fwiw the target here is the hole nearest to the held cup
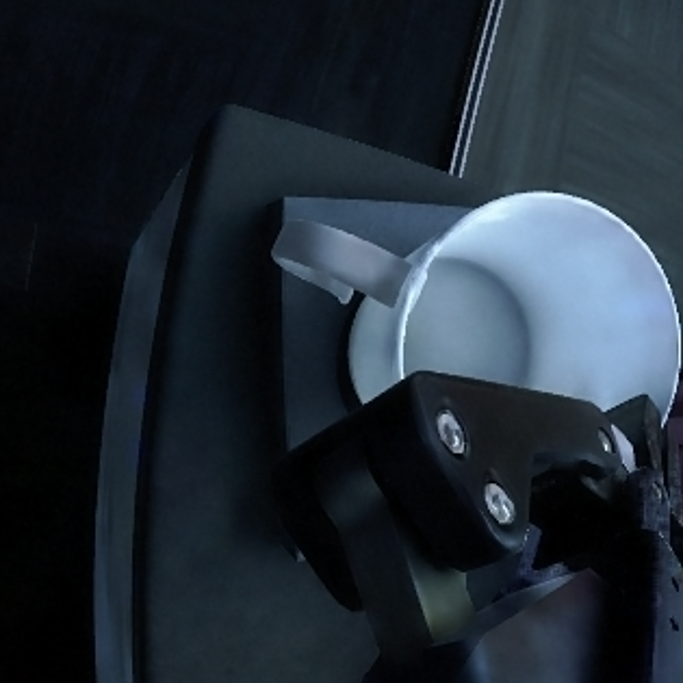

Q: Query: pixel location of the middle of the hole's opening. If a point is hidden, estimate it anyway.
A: (424, 358)

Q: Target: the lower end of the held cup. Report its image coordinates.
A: (440, 351)

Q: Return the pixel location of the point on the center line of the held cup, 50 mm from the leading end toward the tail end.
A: (499, 352)

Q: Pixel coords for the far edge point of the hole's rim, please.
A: (501, 371)

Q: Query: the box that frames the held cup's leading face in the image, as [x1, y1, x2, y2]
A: [348, 257, 524, 445]

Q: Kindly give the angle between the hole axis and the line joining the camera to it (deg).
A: 29°

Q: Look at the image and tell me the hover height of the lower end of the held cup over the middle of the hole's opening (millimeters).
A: 9.6 mm

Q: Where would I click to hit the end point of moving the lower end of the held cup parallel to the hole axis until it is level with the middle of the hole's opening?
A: (426, 349)

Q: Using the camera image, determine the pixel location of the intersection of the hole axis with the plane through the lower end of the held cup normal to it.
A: (438, 361)

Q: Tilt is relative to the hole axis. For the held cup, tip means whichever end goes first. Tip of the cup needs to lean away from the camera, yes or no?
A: No

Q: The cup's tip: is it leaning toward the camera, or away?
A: away

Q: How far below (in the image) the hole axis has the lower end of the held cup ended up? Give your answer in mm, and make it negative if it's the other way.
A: -3.5

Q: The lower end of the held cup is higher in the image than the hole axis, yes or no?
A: Yes

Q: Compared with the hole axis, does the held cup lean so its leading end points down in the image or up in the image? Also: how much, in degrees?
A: Down, 2°
